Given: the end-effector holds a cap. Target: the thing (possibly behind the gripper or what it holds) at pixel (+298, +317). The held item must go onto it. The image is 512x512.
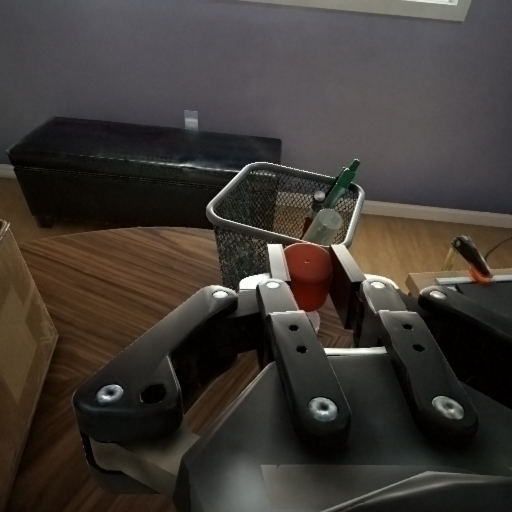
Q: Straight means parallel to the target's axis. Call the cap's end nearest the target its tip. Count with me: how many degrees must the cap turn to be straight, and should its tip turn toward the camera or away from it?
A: 6 degrees, toward the camera.

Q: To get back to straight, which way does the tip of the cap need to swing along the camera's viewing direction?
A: Toward the camera

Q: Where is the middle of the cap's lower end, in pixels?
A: (300, 291)

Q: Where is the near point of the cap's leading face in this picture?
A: (295, 311)

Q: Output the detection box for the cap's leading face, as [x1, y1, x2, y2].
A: [274, 271, 327, 312]

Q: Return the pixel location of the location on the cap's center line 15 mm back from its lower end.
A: (304, 270)

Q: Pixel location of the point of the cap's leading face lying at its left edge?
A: (274, 285)

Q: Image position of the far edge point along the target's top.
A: (301, 302)

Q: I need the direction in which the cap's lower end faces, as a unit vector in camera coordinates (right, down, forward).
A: [-0.04, 0.70, 0.71]

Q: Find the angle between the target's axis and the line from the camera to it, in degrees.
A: 42

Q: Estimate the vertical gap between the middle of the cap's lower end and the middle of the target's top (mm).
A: 19

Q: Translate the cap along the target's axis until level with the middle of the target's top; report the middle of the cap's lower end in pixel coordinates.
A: (294, 316)
